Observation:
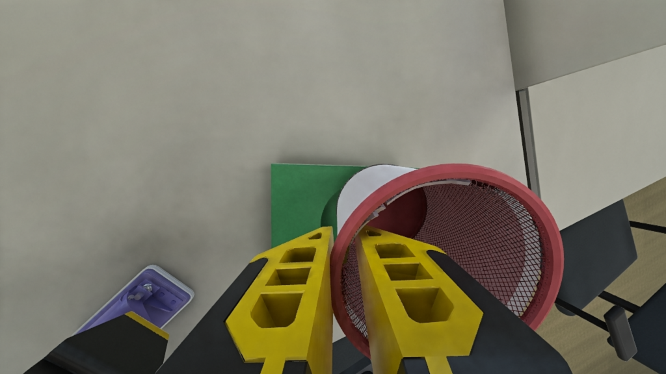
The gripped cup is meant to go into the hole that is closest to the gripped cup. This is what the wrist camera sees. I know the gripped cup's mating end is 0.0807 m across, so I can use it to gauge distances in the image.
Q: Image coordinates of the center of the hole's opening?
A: [361, 222]
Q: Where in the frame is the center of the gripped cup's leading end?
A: [381, 209]
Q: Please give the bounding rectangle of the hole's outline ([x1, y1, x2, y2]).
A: [320, 182, 397, 261]
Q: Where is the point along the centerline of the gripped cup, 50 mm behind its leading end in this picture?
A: [401, 232]
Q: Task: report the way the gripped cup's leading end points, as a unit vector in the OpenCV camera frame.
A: [-0.01, -0.18, 0.98]
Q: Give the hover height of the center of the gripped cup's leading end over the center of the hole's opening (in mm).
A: 30.5 mm
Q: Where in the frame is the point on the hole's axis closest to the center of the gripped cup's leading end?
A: [372, 233]
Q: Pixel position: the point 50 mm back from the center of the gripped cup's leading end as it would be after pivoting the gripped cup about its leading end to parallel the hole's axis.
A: [417, 228]
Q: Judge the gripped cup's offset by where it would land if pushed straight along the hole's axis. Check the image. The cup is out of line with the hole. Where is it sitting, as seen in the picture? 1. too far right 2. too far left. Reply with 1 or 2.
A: 1
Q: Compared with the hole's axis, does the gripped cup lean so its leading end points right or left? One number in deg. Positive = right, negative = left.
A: +11
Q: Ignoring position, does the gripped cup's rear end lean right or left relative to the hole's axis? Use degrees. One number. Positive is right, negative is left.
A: -11
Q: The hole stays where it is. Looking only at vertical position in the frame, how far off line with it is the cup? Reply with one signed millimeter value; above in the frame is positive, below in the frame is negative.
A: +21.7 mm
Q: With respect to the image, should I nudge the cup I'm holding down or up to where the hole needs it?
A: down
